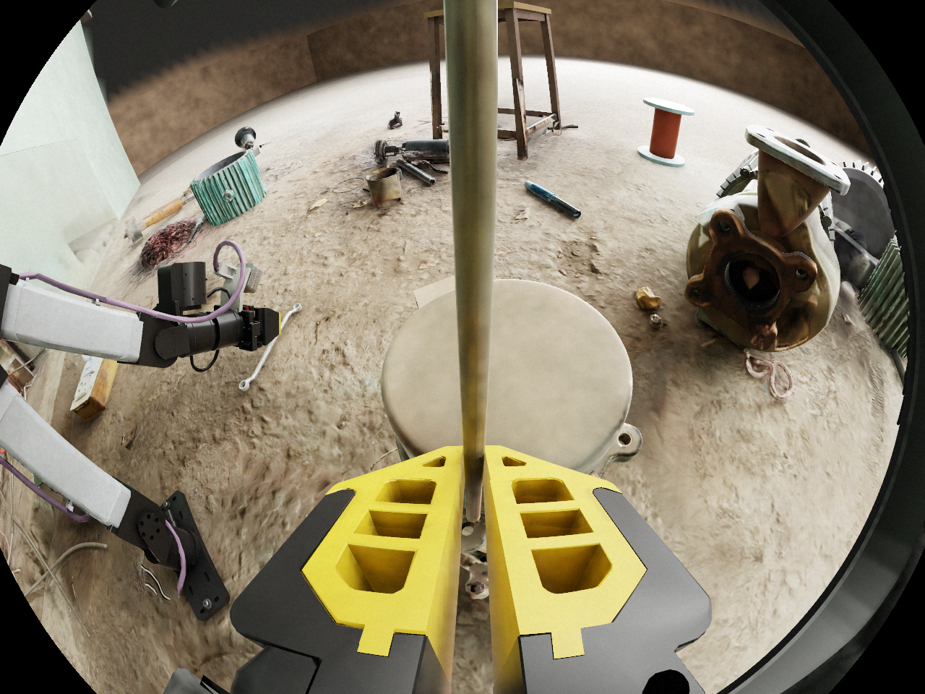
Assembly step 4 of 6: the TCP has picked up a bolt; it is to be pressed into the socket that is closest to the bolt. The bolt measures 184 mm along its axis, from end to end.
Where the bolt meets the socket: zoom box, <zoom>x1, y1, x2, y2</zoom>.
<zoom>410, 470, 510, 570</zoom>
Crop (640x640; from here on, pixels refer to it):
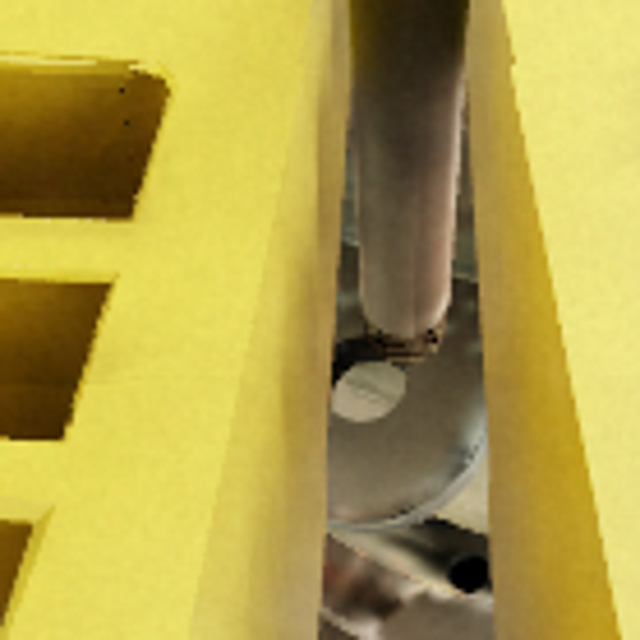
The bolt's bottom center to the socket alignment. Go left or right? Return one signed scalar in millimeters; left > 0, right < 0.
3
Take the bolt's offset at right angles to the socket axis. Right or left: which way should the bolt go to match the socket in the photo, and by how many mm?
Left, 3 mm
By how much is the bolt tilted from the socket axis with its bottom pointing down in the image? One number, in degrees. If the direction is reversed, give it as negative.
5
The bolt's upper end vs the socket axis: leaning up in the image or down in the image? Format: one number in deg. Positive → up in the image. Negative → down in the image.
5
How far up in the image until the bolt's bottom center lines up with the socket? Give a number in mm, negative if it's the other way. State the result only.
-2
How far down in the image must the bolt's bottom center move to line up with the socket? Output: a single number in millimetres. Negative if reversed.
2
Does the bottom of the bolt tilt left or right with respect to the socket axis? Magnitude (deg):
Left, 4 degrees
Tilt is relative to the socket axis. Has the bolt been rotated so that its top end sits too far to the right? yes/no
yes
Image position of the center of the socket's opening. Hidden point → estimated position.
[361, 378]
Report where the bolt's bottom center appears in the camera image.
[404, 329]
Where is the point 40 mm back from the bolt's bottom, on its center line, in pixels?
[406, 111]
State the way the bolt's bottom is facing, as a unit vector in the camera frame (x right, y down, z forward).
[0.02, 0.70, 0.72]
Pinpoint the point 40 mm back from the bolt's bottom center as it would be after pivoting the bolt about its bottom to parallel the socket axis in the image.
[343, 176]
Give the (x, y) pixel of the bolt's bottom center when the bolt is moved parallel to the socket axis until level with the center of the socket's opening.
[411, 347]
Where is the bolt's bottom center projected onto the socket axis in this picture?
[352, 361]
